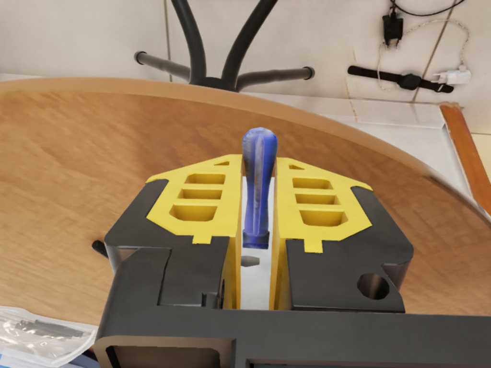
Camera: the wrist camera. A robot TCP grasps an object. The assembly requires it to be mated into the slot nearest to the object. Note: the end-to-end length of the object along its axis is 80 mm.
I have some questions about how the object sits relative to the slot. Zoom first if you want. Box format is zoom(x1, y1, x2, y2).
zoom(180, 160, 320, 300)
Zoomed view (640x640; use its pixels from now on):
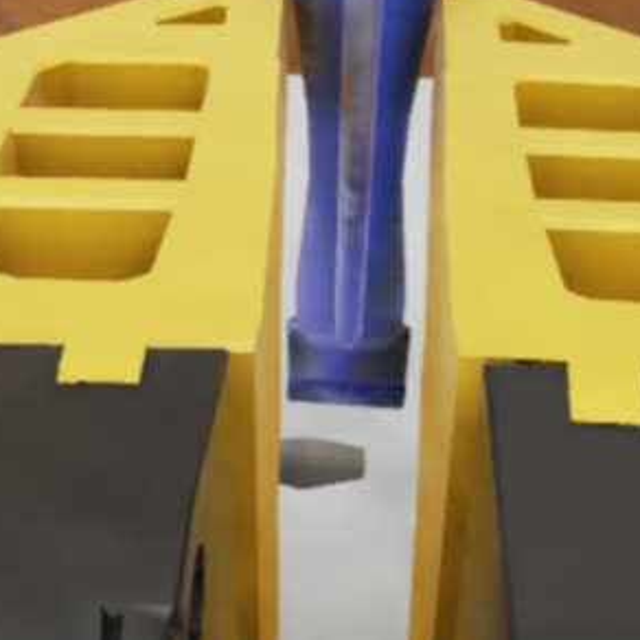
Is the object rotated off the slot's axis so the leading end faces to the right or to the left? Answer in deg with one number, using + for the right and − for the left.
-1
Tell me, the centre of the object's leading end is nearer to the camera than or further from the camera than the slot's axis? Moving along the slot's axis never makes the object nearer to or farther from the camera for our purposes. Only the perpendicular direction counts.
nearer
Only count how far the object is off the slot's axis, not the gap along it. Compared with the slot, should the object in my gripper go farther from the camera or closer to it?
It should go farther from the camera.
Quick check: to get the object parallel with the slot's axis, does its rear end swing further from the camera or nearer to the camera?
further
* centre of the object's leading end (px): (346, 392)
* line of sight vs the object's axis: 24°
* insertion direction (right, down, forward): [0.01, 0.66, 0.76]
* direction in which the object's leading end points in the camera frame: [0.00, 0.53, 0.85]
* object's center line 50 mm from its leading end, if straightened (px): (349, 39)
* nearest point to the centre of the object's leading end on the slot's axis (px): (302, 368)
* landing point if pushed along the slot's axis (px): (345, 486)
